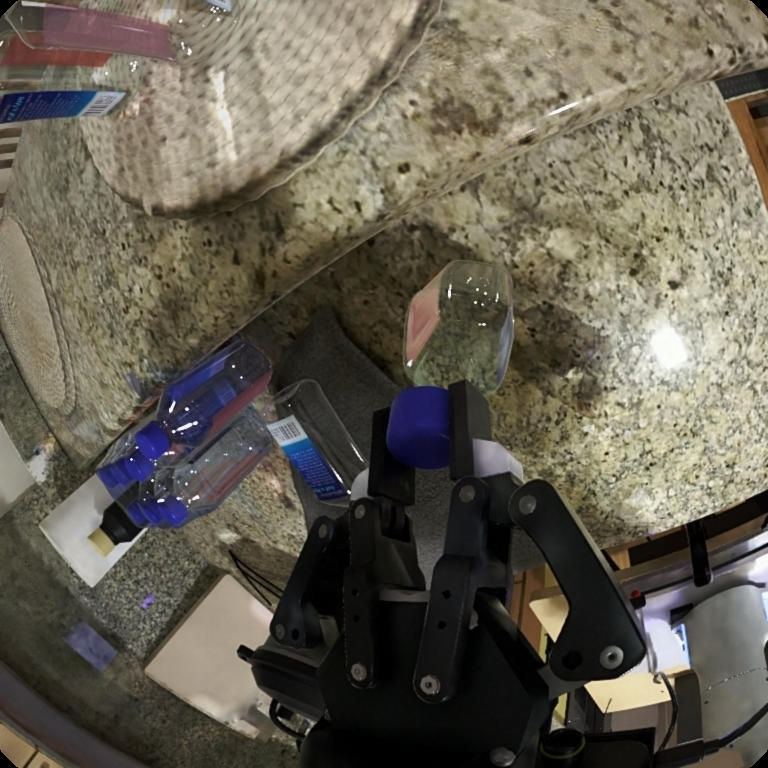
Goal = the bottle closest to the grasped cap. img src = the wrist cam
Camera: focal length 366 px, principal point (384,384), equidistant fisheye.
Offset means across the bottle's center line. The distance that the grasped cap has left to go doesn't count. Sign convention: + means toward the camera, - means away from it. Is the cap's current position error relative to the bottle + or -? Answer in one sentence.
The error is -.

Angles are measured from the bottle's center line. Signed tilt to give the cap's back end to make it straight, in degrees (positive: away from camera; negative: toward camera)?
-17°

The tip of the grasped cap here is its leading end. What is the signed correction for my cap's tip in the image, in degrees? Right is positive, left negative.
13°

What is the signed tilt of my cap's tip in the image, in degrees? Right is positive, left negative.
-13°
